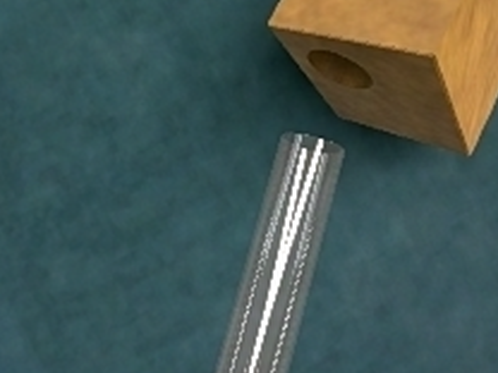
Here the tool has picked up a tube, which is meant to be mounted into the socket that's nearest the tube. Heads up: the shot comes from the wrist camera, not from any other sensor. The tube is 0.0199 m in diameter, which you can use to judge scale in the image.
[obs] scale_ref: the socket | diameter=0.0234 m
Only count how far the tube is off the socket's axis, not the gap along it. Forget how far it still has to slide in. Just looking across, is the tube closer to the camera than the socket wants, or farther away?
closer

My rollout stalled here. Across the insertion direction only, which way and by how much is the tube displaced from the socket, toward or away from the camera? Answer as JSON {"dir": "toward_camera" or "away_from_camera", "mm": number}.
{"dir": "toward_camera", "mm": 5.3}

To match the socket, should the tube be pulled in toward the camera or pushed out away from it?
Pushed out

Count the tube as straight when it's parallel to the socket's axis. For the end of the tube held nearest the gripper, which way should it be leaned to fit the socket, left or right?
left

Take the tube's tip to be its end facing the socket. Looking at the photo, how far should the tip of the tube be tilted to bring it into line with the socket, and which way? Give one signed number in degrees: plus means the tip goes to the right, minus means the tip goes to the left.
12°

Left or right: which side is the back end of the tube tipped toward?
Right

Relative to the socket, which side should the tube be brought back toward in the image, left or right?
Left

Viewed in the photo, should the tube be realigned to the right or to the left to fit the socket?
Left
